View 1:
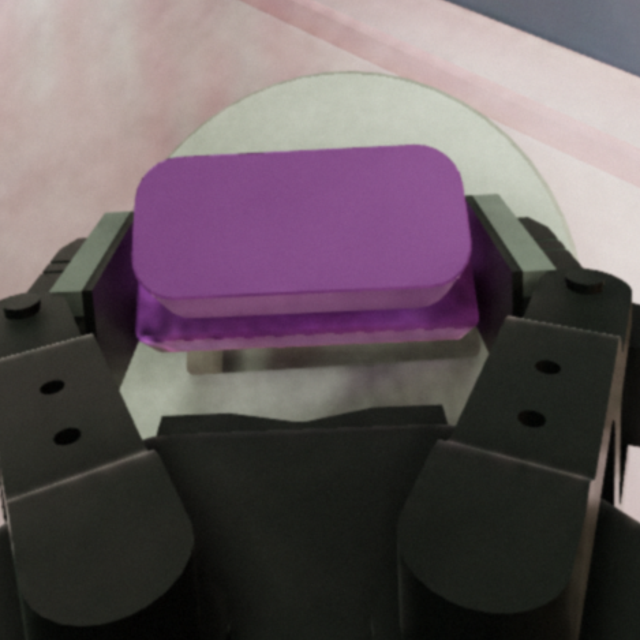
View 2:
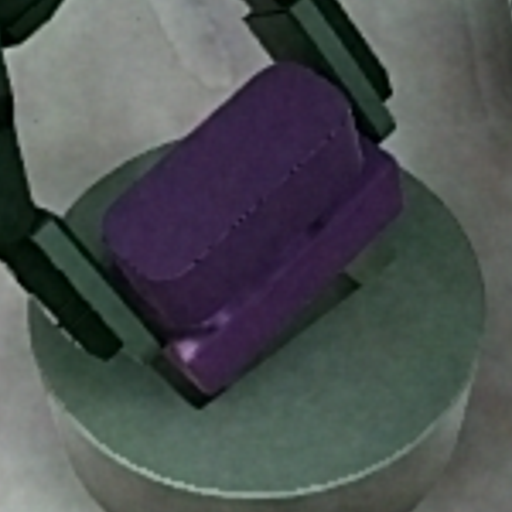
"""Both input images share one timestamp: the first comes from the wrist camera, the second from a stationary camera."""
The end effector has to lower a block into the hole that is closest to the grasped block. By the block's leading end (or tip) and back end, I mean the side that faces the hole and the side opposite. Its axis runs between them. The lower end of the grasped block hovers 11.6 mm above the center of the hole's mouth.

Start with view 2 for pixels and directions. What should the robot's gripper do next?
Swing the block's back end 11 deg right and 7 deg away from the camera, pivoting on its leading end. Move the block 2 mm left and 1 mm away from the camera. Then guide it straight in.

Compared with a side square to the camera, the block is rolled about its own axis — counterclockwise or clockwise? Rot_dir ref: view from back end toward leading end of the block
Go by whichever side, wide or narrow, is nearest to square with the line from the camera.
counterclockwise
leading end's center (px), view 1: (305, 267)
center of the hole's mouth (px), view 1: (323, 287)
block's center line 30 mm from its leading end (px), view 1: (300, 231)
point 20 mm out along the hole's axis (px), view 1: (299, 266)
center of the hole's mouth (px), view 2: (256, 288)
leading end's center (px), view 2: (264, 260)
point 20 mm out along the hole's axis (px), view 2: (255, 234)
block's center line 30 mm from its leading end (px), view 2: (234, 187)
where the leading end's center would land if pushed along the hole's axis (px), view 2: (265, 291)
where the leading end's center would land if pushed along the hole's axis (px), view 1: (318, 279)

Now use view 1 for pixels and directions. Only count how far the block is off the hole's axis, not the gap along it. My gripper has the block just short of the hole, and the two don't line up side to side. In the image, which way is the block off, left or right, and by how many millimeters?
Left, 1 mm

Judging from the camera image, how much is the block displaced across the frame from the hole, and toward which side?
1 mm toward the left
